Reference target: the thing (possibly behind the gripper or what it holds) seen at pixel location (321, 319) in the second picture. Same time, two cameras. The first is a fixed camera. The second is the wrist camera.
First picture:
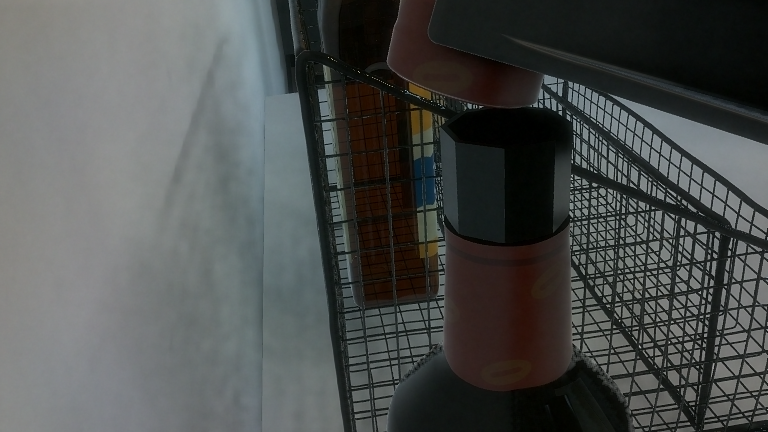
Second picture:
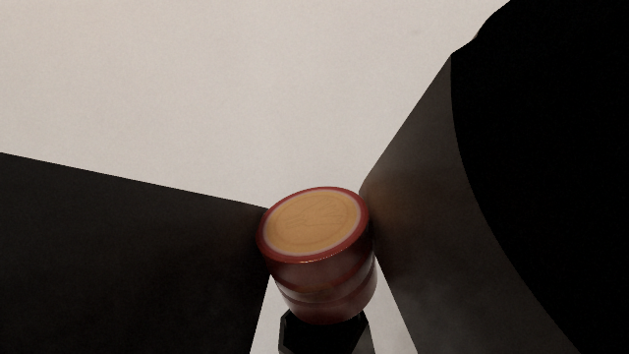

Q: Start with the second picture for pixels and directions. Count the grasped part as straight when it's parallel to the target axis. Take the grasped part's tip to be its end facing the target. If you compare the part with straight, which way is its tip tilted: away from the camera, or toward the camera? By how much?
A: Away from the camera, 18 degrees

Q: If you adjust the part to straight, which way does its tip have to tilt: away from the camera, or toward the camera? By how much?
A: Toward the camera, 18 degrees

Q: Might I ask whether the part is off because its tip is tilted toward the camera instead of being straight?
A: No

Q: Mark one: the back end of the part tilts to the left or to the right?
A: left

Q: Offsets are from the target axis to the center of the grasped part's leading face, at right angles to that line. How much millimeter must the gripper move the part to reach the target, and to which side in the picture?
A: 5 mm to the left

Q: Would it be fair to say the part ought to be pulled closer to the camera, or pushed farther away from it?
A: pulled

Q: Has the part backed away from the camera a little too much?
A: Yes
